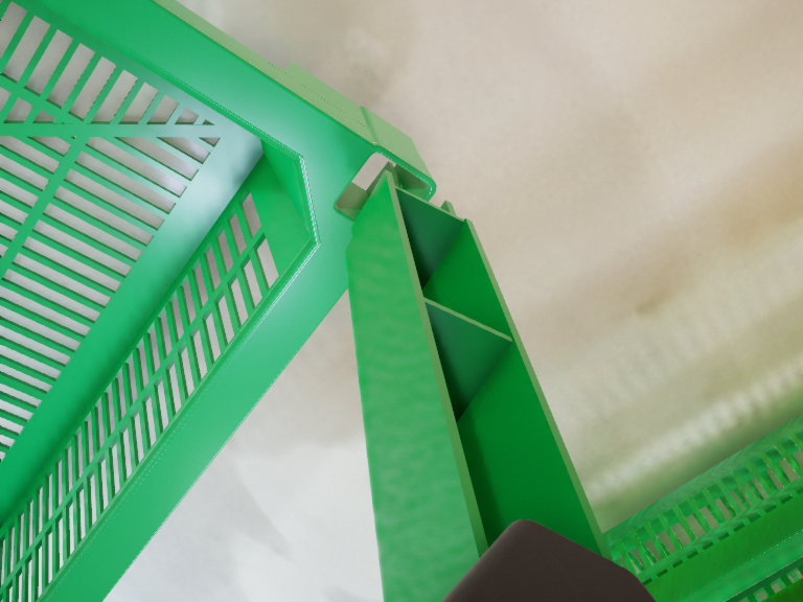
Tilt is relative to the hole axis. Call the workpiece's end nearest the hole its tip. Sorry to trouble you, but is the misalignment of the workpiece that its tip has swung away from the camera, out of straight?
Yes

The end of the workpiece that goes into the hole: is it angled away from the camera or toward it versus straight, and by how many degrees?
Away from the camera, 4°

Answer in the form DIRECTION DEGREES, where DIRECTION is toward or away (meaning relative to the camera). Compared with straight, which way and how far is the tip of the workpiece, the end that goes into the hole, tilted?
away 4

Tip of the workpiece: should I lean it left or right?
Left.

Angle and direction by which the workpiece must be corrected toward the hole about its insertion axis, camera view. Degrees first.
7° clockwise

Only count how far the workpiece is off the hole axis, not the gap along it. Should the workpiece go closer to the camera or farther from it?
Farther

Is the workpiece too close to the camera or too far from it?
Too close

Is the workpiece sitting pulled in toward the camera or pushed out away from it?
Pulled in toward the camera, 2.7 mm.

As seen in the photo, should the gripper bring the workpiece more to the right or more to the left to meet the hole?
It should bring it more to the left.
